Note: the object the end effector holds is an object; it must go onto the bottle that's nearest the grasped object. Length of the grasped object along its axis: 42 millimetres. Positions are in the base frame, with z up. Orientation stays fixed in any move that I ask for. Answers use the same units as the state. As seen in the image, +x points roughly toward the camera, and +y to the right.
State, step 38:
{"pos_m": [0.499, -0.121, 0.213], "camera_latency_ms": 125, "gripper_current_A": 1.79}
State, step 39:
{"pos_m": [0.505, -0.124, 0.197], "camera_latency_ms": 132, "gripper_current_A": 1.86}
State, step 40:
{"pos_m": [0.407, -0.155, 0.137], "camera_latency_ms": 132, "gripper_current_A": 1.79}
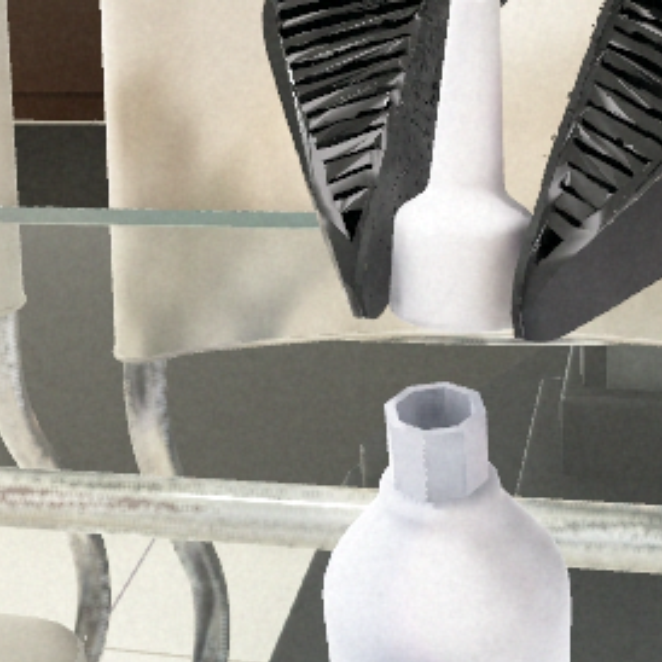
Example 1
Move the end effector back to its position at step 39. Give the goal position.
[0.505, -0.124, 0.197]
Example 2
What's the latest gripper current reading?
1.79 A
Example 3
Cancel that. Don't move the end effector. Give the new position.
[0.407, -0.155, 0.137]
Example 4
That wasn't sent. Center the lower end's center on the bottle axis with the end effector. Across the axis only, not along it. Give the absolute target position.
[0.405, -0.159, 0.137]
